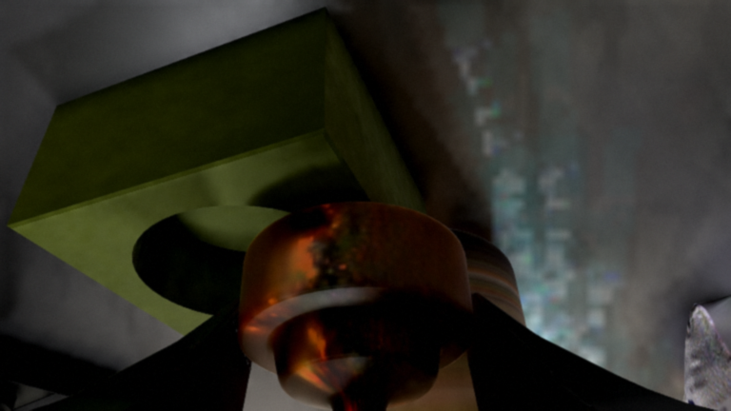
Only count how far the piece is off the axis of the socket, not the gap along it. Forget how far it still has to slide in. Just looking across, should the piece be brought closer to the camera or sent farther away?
farther away

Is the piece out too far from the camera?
No

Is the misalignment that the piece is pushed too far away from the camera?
No

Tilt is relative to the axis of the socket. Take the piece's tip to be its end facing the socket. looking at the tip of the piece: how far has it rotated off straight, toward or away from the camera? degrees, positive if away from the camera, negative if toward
+2°

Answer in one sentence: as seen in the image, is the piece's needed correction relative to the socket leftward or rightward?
Its needed correction is leftward.

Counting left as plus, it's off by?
-27.8 mm

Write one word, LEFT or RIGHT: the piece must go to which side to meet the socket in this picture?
LEFT
